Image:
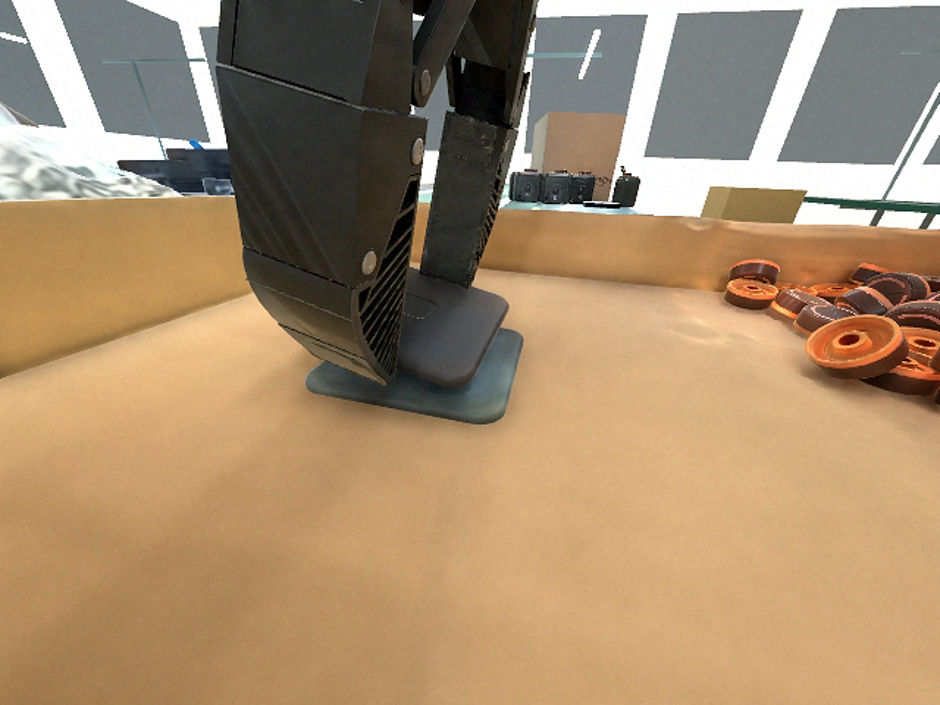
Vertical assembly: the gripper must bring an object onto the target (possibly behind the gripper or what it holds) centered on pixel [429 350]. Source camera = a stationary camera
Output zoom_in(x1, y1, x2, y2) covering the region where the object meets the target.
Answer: zoom_in(160, 140, 630, 610)
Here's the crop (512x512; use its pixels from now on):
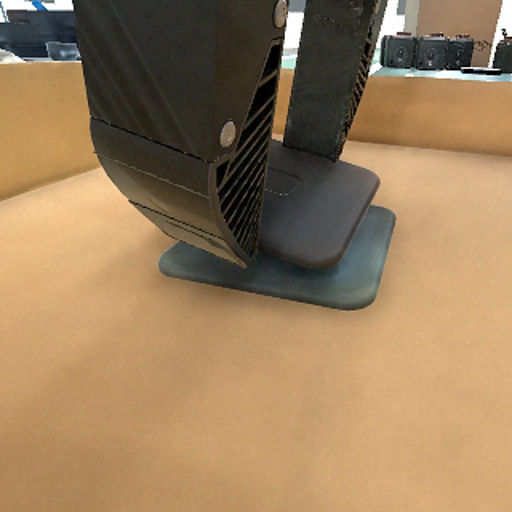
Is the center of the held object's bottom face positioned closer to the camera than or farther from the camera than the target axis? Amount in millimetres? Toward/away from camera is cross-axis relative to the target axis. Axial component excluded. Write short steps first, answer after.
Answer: Bottom at (273, 187), target at (293, 230)
Gap along the axis ≈ 14.3 mm
Pushed straight on, it lands at (275, 220)
Its miss has a component of 10.8 px farther from the camera
Scale that way ≈ 1.12 px/mm
Offset = 10.8 / 1.12 = 9.6 mm
Final answer: Farther, 9.6 mm
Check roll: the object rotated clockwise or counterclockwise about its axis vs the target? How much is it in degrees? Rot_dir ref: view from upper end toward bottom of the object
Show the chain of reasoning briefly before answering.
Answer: Across its bottom, its midline runs from (190, 158) to (363, 217)
Matched to the target, that would run from (187, 160) to (364, 215)
So it's rolled about 3° clockwise
Final answer: Clockwise, 3°
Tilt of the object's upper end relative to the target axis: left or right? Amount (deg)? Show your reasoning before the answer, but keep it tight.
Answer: Bottom at (273, 187)
10 mm back along its center line: (276, 163)
If it were straight, that would be at (272, 162)
The difference has a component of 3.6 px right
At about 2.7 px/mm, that's 3.6 / 2.7 = 1.3 mm
Its upper end leans asin(1.3 / 10) = 7° that way, so its bottom points left
Final answer: Right, 7°
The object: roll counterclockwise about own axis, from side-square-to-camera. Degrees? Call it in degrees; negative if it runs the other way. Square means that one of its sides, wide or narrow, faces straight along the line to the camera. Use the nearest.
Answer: -23
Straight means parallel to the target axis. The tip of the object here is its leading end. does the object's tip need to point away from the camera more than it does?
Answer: no
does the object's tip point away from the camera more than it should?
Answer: yes
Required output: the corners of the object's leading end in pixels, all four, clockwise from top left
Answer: (117, 198), (237, 132), (383, 179), (332, 277)
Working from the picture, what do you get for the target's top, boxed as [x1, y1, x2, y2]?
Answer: [143, 186, 398, 307]
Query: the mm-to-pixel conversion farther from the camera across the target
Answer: 1.2
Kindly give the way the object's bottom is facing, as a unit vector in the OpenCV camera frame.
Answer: [-0.19, 0.80, 0.57]
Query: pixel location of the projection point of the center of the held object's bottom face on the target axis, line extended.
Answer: (292, 196)
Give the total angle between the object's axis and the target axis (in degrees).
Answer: 12°
